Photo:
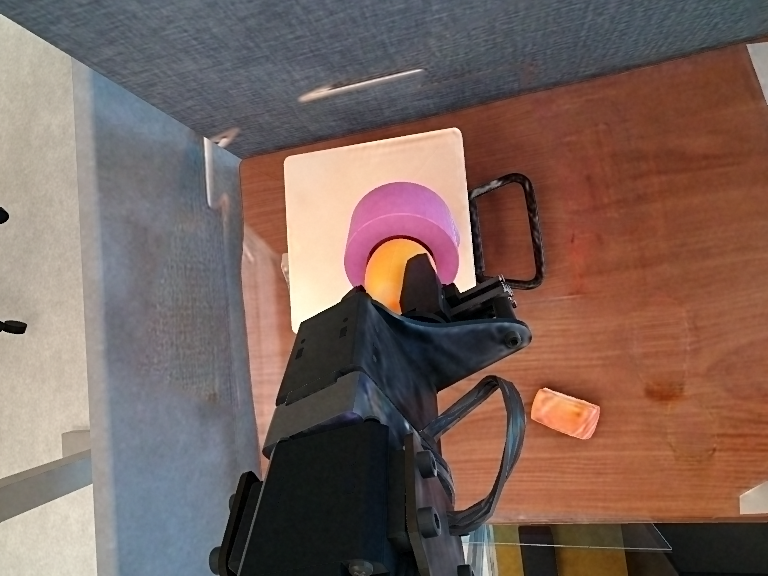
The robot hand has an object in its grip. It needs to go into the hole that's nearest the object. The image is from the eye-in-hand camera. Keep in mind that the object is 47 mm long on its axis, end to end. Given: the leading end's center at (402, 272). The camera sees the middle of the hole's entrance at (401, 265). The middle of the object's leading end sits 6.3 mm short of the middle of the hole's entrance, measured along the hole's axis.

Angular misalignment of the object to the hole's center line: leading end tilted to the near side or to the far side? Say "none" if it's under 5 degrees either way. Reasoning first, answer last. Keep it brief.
Leading end at (402, 272)
30 mm back along its center line: (394, 290)
If it were straight, that would be at (402, 308)
The difference has a component of 15.5 px to the near side
At about 1.64 px/mm, that's 15.5 / 1.64 = 9.5 mm
Its tail end leans asin(9.5 / 30) = 18° that way, so its leading end points to the far side
=> far side
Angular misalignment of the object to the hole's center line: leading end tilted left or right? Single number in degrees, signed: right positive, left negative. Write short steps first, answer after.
Leading end at (402, 272)
30 mm back along its center line: (394, 290)
If it were straight, that would be at (402, 308)
The difference has a component of 8.4 px left
At about 2.11 px/mm, that's 8.4 / 2.11 = 4.0 mm
Its tail end leans asin(4.0 / 30) = 8° that way, so its leading end points right
=> +8
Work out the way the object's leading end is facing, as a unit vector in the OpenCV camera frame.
[0.17, -0.32, 0.93]
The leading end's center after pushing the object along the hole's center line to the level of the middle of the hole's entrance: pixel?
(402, 265)
